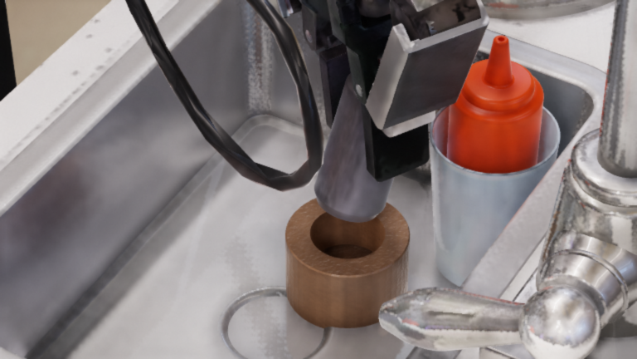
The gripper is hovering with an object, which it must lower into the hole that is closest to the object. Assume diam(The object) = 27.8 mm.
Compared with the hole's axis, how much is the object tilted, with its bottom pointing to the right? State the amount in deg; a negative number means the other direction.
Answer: -14
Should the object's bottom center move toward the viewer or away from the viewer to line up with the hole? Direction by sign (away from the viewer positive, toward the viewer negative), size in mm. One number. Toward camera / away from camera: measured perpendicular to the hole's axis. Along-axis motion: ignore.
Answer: -4.3
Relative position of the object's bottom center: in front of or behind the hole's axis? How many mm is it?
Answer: 4.3 mm behind
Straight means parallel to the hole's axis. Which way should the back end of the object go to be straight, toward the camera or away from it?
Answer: Toward the camera, by 10°.
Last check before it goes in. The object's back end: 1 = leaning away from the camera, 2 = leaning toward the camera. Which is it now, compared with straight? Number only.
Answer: 1
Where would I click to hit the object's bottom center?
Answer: (346, 204)
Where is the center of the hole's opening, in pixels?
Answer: (347, 232)
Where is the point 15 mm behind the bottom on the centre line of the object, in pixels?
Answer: (357, 171)
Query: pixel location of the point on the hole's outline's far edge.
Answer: (348, 207)
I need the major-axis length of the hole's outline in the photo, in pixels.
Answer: 75
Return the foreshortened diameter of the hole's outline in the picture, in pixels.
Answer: 51
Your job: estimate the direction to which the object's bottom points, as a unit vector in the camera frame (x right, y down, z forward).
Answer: [-0.25, 0.83, 0.50]
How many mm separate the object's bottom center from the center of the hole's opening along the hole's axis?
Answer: 10.6 mm
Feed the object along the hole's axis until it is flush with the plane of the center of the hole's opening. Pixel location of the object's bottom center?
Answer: (346, 225)
